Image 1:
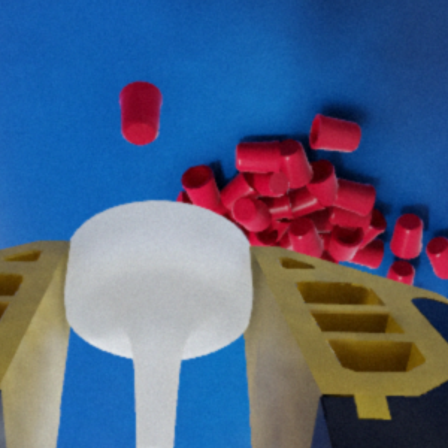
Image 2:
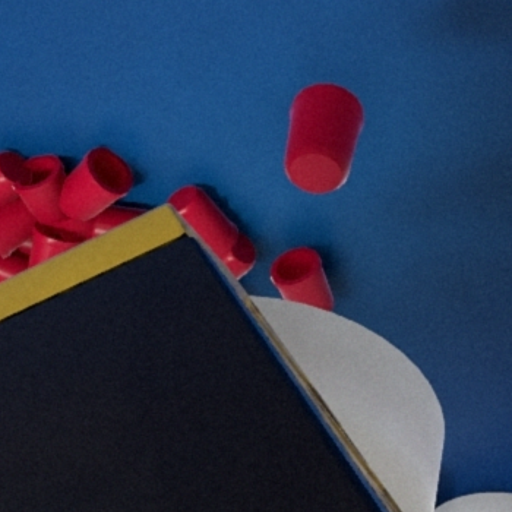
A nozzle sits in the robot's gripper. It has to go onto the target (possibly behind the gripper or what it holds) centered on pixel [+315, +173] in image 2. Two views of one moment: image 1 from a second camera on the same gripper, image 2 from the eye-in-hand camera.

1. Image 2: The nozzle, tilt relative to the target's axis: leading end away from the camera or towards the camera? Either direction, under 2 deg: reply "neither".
neither
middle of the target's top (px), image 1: [140, 134]
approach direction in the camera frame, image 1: [-0.02, -0.75, 0.66]
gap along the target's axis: 29.1 mm
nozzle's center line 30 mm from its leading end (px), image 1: [155, 417]
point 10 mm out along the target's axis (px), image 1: [138, 171]
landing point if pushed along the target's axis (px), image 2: [316, 204]
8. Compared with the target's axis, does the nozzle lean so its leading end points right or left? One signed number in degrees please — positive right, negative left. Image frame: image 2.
3
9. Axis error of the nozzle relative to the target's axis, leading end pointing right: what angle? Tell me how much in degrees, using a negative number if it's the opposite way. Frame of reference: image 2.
3
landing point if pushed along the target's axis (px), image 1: [160, 142]
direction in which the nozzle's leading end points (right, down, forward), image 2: [0.19, -0.74, 0.65]
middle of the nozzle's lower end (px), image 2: [276, 409]
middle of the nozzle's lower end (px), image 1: [160, 260]
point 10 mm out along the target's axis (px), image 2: [302, 237]
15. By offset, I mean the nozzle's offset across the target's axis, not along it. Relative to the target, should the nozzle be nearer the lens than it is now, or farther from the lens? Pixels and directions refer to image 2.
Nearer
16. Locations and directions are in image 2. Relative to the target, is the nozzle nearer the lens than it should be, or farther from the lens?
Farther
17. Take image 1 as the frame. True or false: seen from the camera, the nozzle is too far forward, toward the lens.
False
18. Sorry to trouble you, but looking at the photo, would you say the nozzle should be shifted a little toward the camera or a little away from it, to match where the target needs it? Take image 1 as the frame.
toward
